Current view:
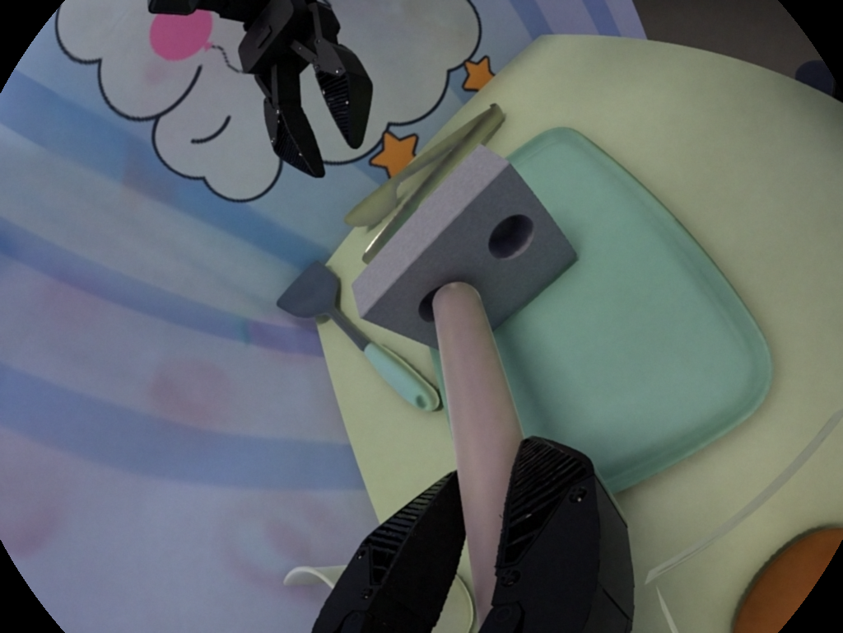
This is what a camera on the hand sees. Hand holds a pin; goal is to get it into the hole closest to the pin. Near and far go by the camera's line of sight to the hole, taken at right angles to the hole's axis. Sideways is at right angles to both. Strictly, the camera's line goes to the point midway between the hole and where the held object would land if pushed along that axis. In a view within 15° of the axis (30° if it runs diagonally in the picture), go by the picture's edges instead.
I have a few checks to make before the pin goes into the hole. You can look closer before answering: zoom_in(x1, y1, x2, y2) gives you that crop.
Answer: zoom_in(370, 260, 590, 480)
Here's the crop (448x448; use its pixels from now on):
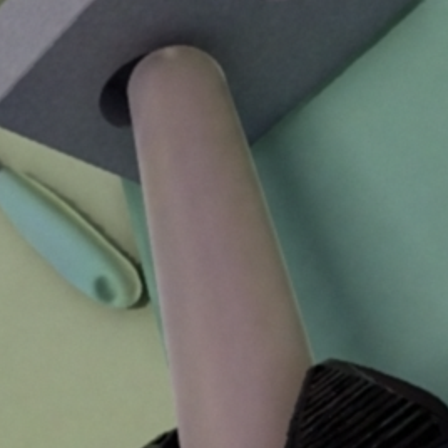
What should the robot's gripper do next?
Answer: Tilt the pin's rear end 10.4 deg to the right and 11.7 deg further from the camera, pivoting on its leading end. Shift the pin 8.8 mm to the left and 2.5 mm further from the camera. Then push it straight in.
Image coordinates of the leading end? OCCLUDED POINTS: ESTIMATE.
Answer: [175, 82]
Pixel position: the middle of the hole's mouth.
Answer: [149, 92]
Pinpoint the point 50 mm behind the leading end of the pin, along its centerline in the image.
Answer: [203, 199]
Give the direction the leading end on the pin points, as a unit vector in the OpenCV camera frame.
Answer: [-0.07, -0.64, 0.77]
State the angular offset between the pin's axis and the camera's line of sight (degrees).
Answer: 38.1 deg
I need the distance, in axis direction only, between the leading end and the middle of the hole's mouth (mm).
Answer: 4.0 mm
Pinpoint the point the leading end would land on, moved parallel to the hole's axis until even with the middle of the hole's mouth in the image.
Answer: [170, 74]
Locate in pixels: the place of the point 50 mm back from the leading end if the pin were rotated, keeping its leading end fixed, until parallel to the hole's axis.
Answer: [245, 205]
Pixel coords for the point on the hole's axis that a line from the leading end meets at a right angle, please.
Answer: [153, 101]
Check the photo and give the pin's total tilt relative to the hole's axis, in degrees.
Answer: 15.6 deg
